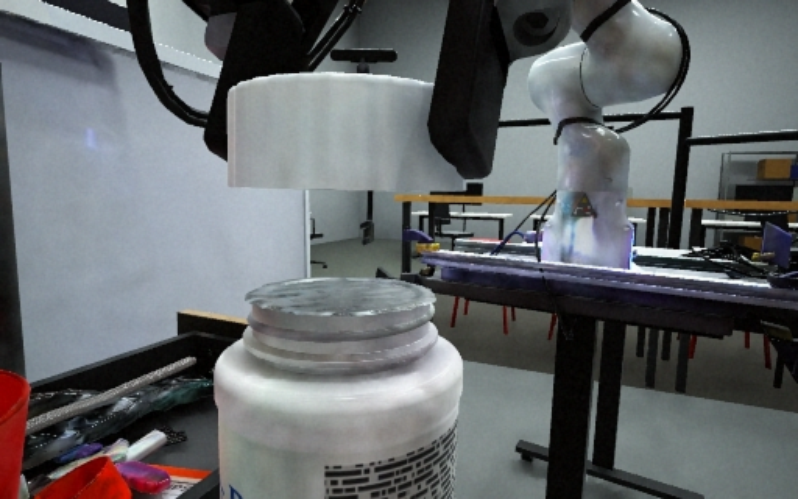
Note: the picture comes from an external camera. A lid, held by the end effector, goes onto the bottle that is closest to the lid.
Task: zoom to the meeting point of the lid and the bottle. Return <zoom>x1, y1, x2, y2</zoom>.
<zoom>130, 10, 500, 380</zoom>
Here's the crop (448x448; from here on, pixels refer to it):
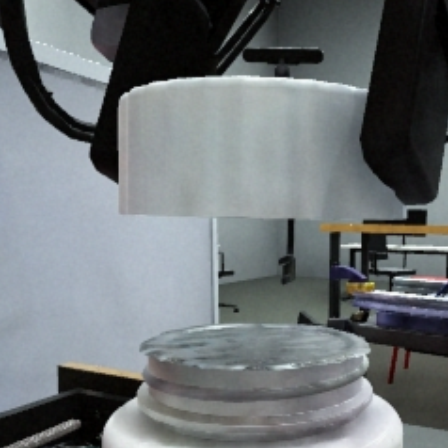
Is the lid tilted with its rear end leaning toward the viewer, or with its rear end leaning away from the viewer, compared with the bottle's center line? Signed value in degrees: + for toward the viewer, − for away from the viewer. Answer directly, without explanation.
1
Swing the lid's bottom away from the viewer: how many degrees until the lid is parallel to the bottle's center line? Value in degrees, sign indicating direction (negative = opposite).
-1
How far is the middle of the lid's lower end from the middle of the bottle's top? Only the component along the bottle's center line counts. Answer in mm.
22 mm
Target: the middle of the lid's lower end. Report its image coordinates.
(266, 216)
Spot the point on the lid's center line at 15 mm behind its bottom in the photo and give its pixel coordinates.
(266, 132)
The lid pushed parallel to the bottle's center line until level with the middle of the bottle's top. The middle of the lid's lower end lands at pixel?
(265, 333)
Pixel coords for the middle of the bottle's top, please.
(258, 338)
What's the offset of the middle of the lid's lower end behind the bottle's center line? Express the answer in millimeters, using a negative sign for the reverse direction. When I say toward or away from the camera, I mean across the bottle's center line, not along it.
5
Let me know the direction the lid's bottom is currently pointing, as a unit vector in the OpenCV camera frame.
[-0.02, 0.99, 0.14]
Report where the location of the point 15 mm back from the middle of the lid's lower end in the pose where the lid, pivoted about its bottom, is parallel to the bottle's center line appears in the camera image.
(267, 133)
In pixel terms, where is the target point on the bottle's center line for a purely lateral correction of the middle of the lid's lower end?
(258, 215)
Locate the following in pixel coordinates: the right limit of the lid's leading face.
(402, 218)
